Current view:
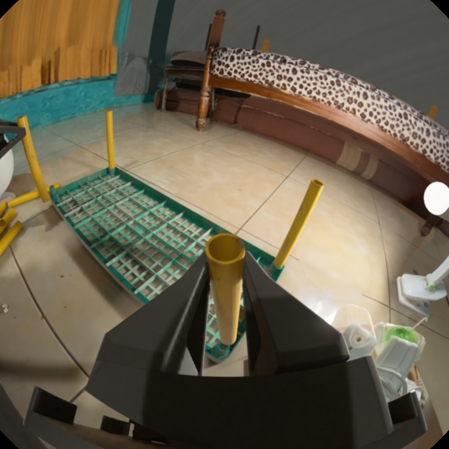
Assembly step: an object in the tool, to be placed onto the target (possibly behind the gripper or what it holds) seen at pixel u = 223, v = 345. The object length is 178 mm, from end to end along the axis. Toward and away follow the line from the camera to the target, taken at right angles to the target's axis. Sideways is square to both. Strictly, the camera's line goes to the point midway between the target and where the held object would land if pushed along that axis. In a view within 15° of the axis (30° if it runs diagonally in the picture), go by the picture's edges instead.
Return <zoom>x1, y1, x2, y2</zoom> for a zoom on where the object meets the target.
<zoom>180, 270, 280, 370</zoom>
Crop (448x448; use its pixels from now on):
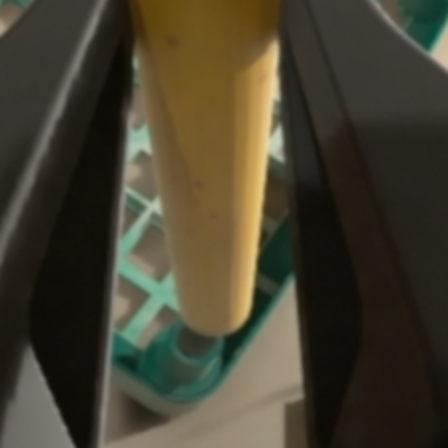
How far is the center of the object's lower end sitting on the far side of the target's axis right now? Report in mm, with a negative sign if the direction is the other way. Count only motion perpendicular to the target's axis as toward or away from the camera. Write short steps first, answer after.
Bottom at [214, 302], target at [195, 339]
Gap along the axis ≈ 11.5 mm
Pushed straight on, it lands at [206, 315]
Its miss has a component of 26.0 px away from the camera
Scale that way ≈ 3.24 px/mm
Offset = 26.0 / 3.24 = 8.0 mm
Answer: 8.0
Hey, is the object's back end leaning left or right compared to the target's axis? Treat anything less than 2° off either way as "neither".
Left
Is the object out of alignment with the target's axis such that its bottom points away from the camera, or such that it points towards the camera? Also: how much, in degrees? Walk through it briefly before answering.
Bottom at [214, 302]
50 mm back along its center line: [212, 250]
If it were straight, that would be at [255, 232]
The difference has a component of 34.6 px towards the camera
At about 3.89 px/mm, that's 34.6 / 3.89 = 8.9 mm
Its back end leans asin(8.9 / 50) = 10° that way, so its bottom points away from the camera
Answer: 10° away
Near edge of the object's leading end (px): [196, 332]
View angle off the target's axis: 20°
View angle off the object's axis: 14°
